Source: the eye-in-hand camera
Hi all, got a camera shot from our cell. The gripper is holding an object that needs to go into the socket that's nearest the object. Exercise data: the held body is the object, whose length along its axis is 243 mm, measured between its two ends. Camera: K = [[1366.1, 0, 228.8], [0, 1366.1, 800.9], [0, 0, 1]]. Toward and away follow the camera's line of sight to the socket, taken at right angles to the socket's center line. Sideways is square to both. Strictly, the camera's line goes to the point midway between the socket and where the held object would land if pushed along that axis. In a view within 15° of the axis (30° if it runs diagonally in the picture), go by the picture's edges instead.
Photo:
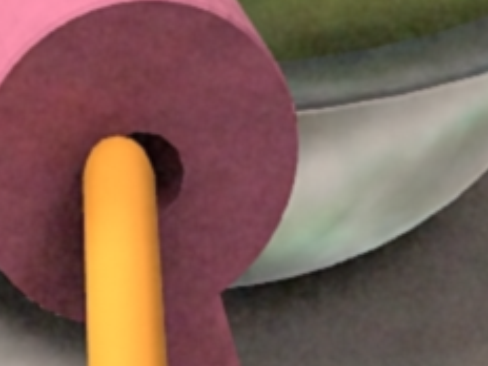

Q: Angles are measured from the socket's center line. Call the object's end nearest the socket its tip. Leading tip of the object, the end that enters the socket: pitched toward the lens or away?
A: Toward the lens

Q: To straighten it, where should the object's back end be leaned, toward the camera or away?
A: It should be leaned toward the camera.

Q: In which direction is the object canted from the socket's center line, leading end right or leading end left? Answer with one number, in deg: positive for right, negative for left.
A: 16

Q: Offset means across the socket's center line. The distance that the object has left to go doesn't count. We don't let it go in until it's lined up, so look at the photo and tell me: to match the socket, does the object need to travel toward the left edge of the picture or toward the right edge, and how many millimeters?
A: Toward the right edge, 1.0 mm

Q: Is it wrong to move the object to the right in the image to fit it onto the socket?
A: No

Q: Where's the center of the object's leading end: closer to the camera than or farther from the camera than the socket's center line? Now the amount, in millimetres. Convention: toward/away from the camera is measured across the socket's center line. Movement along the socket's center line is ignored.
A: 3.7 mm closer

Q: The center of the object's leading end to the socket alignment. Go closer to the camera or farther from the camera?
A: farther
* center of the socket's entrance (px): (138, 178)
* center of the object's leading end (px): (118, 160)
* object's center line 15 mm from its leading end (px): (123, 283)
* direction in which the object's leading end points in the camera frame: [-0.07, -0.92, 0.40]
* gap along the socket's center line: 1.7 mm
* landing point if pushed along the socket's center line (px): (113, 150)
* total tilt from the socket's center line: 18 degrees
